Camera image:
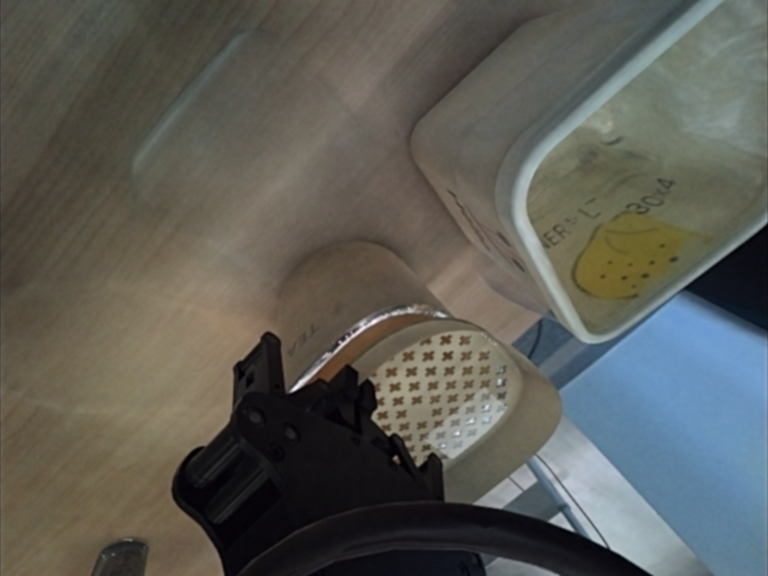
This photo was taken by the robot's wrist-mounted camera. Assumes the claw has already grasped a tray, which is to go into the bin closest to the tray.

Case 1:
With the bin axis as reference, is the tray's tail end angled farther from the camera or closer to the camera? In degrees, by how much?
closer, 3°
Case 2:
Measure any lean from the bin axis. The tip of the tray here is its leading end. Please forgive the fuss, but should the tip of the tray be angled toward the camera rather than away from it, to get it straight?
Yes
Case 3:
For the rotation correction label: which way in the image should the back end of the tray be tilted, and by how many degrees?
Right, 3°
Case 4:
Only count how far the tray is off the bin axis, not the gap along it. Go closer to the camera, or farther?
Farther.
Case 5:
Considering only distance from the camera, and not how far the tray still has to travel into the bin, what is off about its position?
It is too close to the camera
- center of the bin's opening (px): (395, 411)
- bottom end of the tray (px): (418, 411)
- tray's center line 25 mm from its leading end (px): (434, 448)
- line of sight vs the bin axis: 54°
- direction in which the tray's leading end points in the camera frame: [-0.24, -0.47, 0.85]
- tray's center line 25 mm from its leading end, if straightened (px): (436, 448)
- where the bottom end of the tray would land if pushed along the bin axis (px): (406, 387)
